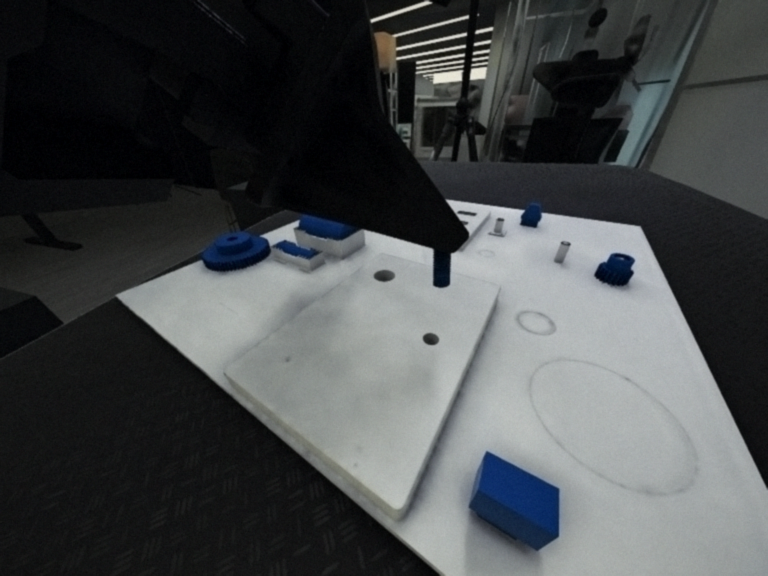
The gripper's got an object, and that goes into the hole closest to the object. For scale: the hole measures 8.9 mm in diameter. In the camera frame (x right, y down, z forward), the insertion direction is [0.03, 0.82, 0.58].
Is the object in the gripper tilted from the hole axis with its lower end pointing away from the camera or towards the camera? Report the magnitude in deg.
towards, 8.9 deg
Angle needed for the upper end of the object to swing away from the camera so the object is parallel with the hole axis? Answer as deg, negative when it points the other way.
-8.9
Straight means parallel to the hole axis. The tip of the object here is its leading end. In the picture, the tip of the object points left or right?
right
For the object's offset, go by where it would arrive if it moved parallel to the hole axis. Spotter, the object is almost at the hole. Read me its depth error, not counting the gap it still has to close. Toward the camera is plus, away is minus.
-3.6 mm
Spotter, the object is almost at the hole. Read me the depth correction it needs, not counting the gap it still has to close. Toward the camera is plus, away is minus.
+3.6 mm
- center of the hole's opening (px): [431, 338]
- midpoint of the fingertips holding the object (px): [456, 241]
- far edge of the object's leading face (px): [441, 280]
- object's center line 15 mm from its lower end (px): [442, 255]
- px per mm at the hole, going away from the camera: 1.3
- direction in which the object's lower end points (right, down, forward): [0.08, 0.90, 0.43]
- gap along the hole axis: 35.3 mm
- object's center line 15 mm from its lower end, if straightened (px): [444, 257]
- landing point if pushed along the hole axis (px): [435, 334]
